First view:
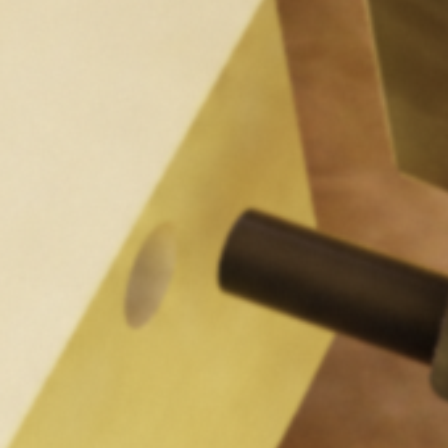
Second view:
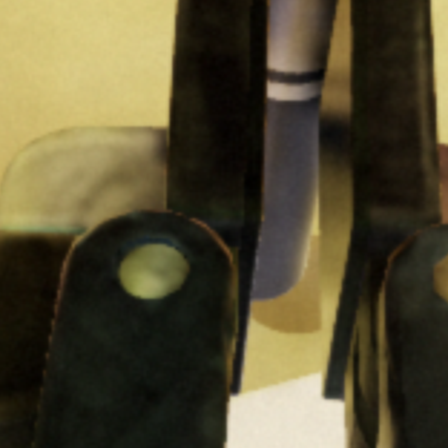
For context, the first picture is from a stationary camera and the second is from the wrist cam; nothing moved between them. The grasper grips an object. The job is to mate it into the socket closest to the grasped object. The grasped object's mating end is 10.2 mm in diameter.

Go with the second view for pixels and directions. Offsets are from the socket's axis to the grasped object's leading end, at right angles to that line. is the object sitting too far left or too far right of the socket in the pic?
too far left
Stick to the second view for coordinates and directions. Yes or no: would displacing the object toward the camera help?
No
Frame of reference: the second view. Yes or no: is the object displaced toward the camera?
Yes
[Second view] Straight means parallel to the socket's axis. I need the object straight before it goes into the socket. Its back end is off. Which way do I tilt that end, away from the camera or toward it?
Toward the camera.
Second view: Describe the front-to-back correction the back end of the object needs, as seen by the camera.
Leaning toward the camera
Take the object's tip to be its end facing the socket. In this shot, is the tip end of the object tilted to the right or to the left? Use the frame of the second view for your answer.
It's tilted to the right.
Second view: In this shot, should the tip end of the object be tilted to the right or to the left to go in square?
It should be tilted to the left.
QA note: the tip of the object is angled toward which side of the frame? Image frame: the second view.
Right
